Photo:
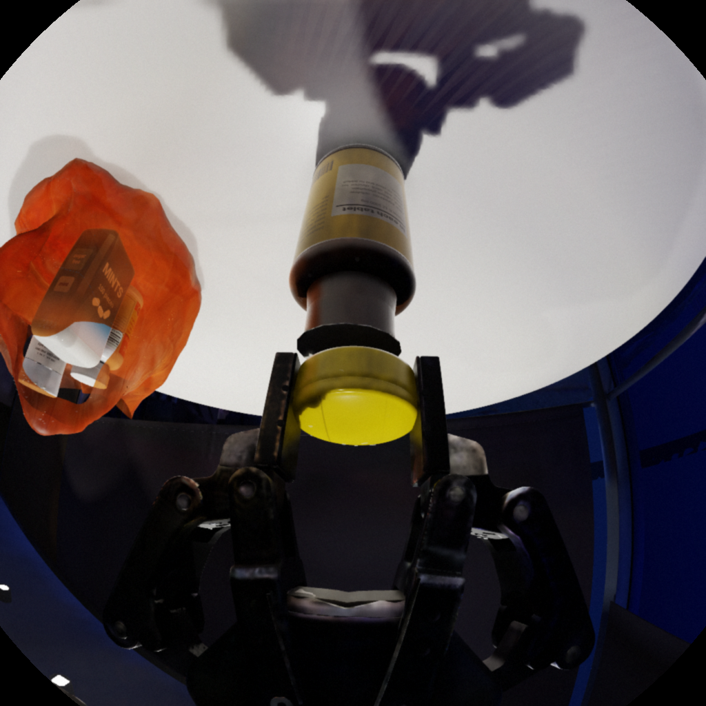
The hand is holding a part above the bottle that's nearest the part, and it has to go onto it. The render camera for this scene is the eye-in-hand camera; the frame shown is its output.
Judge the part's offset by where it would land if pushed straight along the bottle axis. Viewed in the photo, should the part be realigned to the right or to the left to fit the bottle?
Left

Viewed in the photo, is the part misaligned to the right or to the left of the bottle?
Right

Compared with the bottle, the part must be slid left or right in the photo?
Left

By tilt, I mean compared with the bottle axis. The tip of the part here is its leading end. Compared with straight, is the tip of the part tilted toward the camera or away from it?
The tip is tilted 13° away from the camera.

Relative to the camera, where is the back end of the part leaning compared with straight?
Toward the camera

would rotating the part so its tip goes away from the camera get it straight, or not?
no
